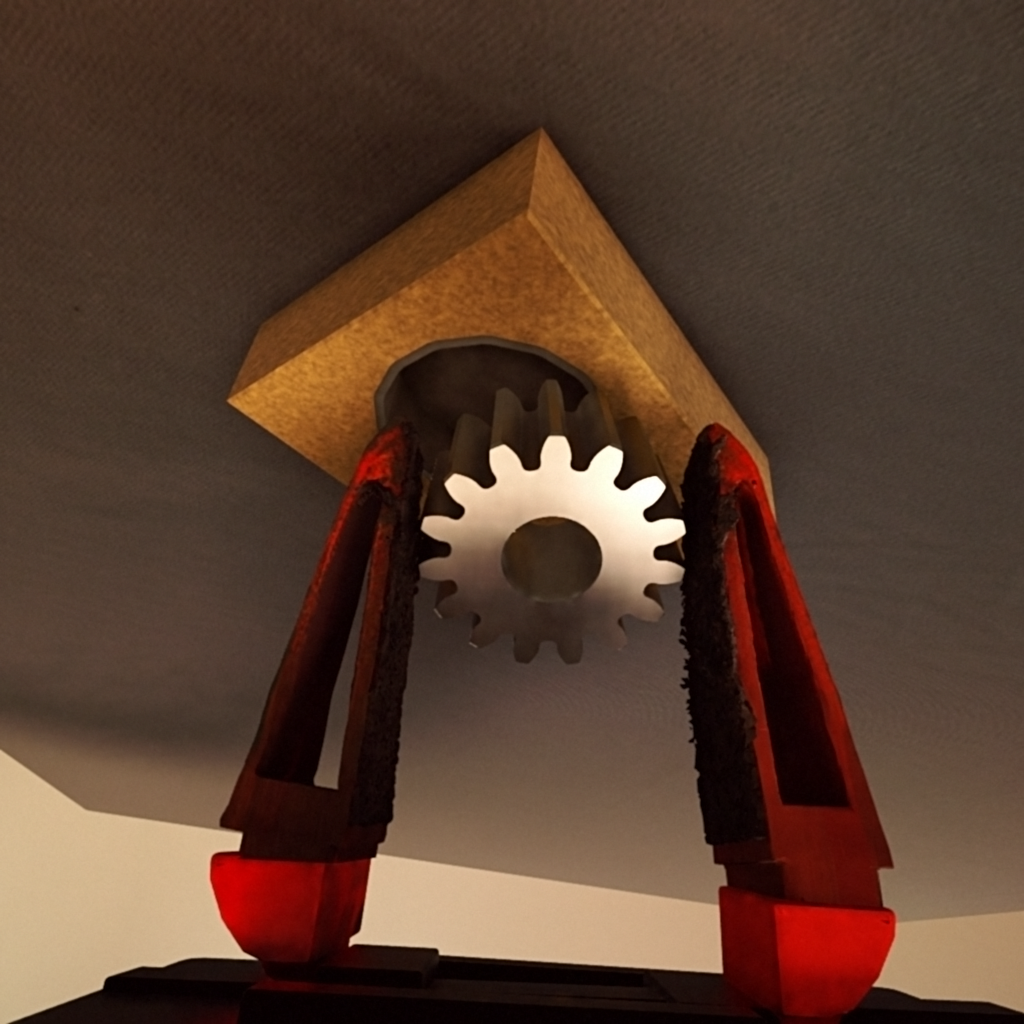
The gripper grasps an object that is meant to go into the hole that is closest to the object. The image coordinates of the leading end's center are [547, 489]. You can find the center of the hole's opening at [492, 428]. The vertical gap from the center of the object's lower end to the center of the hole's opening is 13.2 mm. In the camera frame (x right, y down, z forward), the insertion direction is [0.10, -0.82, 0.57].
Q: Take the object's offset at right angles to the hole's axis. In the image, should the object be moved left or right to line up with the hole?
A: Left
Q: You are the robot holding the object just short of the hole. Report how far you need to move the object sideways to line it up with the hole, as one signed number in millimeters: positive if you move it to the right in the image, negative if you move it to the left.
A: -11.8 mm
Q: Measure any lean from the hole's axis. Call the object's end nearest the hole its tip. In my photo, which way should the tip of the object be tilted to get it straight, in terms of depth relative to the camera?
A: Toward the camera
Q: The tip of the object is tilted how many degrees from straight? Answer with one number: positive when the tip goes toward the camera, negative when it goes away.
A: -27.4°
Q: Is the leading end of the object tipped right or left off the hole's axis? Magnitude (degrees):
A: 2.5 deg left
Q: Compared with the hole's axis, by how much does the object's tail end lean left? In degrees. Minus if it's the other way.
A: -2.5
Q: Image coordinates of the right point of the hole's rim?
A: [602, 442]
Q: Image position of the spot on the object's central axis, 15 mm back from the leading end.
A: [549, 528]
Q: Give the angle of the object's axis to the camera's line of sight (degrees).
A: 26.3
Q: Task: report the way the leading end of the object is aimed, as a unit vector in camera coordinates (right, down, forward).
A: [0.02, -0.47, 0.88]
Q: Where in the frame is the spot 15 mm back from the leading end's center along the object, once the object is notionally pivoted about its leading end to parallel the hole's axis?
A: [540, 557]
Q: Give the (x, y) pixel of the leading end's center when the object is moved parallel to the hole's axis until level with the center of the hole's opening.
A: [552, 435]
